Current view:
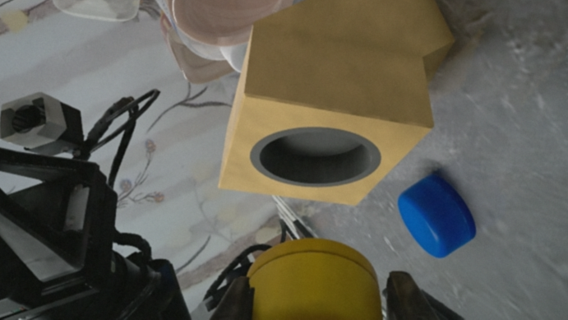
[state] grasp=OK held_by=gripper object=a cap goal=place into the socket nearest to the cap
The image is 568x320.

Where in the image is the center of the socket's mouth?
[315, 160]
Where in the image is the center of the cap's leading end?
[311, 286]
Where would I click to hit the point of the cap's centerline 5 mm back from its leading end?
[311, 305]
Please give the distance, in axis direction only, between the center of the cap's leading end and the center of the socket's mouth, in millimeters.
37
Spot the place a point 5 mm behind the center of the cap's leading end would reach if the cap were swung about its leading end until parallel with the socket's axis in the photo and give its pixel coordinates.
[311, 310]
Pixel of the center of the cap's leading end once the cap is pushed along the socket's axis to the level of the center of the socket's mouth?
[314, 144]
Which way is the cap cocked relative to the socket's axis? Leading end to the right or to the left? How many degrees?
1° left
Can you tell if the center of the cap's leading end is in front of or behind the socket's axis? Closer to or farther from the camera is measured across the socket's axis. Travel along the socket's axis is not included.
In front
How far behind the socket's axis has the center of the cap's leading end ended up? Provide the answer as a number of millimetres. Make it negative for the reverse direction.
-10
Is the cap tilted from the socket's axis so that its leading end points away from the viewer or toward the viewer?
Away
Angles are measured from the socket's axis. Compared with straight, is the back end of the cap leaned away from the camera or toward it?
Toward the camera
